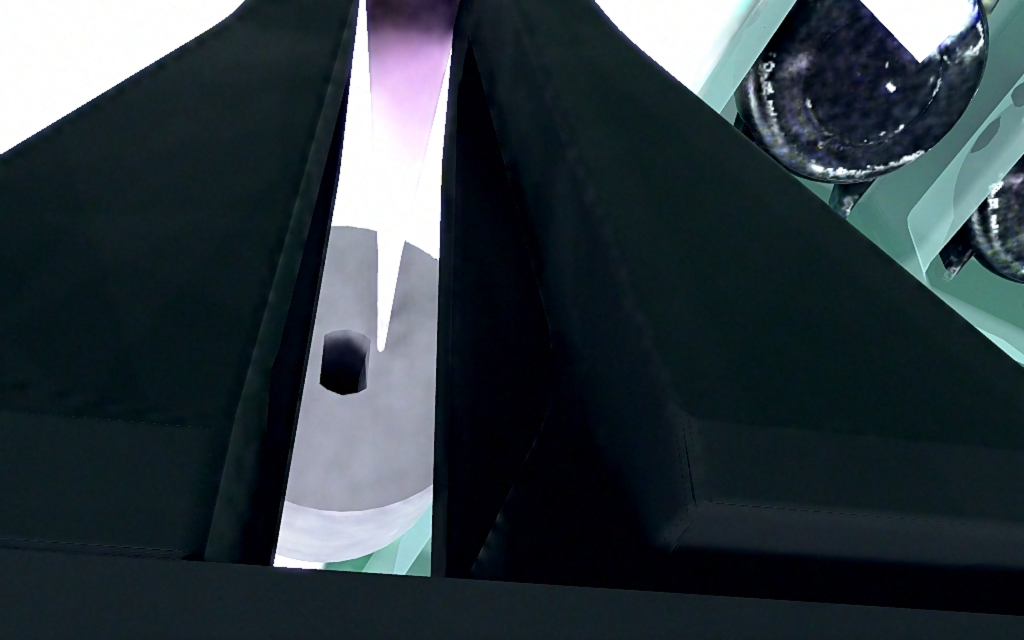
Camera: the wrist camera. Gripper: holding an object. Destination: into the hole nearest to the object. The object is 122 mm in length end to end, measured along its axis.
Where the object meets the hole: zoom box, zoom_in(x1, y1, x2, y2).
zoom_in(260, 220, 530, 490)
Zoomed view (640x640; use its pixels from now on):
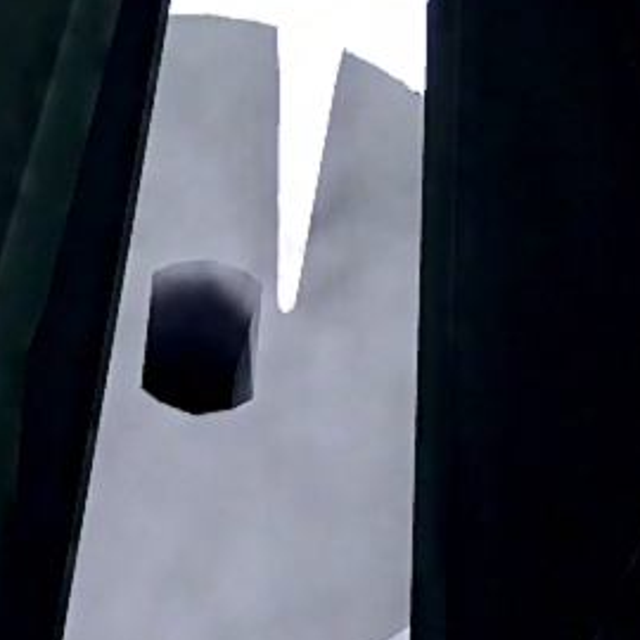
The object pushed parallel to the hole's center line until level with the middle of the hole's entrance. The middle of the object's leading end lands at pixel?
[286, 277]
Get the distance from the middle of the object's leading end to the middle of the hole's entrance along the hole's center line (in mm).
0.9 mm
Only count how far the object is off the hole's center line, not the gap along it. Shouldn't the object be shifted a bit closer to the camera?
Yes
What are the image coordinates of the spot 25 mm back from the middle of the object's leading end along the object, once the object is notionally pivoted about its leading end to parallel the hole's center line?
[343, 106]
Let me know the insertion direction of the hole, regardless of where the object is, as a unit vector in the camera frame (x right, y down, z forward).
[-0.23, 0.36, 0.90]
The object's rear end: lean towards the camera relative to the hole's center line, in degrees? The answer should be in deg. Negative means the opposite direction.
-11.8
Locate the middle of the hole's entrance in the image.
[202, 336]
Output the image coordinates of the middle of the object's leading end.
[288, 272]
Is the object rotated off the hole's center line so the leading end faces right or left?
right
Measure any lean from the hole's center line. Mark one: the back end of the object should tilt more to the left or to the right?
right
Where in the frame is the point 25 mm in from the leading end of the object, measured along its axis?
[313, 14]
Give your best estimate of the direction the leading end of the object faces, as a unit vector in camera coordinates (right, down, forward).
[-0.15, 0.57, 0.81]
